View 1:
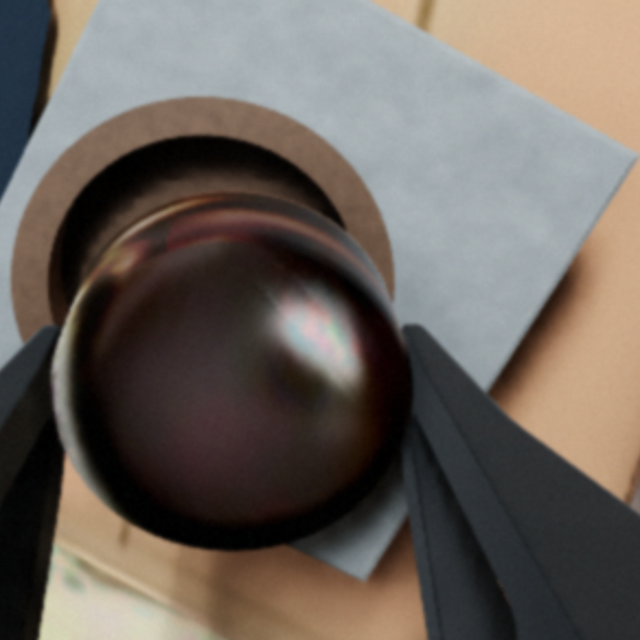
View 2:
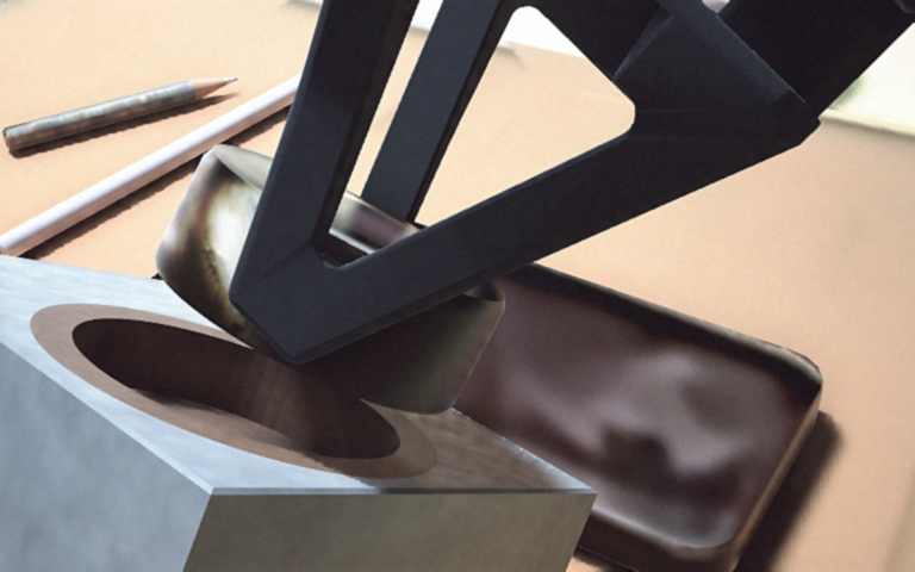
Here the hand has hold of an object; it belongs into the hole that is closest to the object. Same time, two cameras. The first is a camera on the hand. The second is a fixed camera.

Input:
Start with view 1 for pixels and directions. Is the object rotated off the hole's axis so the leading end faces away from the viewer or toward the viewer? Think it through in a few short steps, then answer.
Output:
If it were straight, the object would be seen about 21° from end-on
It's seen about 28° from end-on
Its rear end leans 28 - 21 = 7° away from the viewer, so its leading end points toward the viewer
Final answer: Toward
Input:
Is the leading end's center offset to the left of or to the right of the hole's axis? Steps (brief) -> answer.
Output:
Leading end at [233, 342], hole at [203, 289]
Gap along the axis ≈ 11.3 mm
Pushed straight in, it lands at [233, 319]
Its miss has a component of 32.0 px to the right
Scale that way ≈ 5.64 px/mm
Offset = 32.0 / 5.64 = 5.7 mm
Final answer: Right
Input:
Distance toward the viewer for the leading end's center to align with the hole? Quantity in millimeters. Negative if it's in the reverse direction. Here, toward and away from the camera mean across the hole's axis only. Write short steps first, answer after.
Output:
View 1: leading end at [233, 342], hole at [203, 289]
View 2: leading end at [305, 329], hole at [240, 384]
Let g be the gap along the axis, d the offset away from view 1's camera, and s the offset to the right in view 1
s ≈ 5.7 mm
In view 1 it looks 8.1 mm out along the axis: 0.31 g + 0.95 d - 0.05 s = 8.1
In view 2 it looks 11.9 mm out along the axis: 0.97 g - 0.08 d + 0.23 s = 11.9
Solving: g = 11.3 mm, d = 5.1 mm
Final answer: 5.1
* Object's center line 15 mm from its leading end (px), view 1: [232, 389]
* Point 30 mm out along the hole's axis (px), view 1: [195, 352]
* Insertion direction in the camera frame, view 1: [-0.01, -0.25, 0.97]
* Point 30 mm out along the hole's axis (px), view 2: [305, 210]
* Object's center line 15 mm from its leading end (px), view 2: [347, 248]
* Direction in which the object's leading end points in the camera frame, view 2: [-0.47, 0.87, 0.15]
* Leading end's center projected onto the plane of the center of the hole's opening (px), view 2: [281, 393]
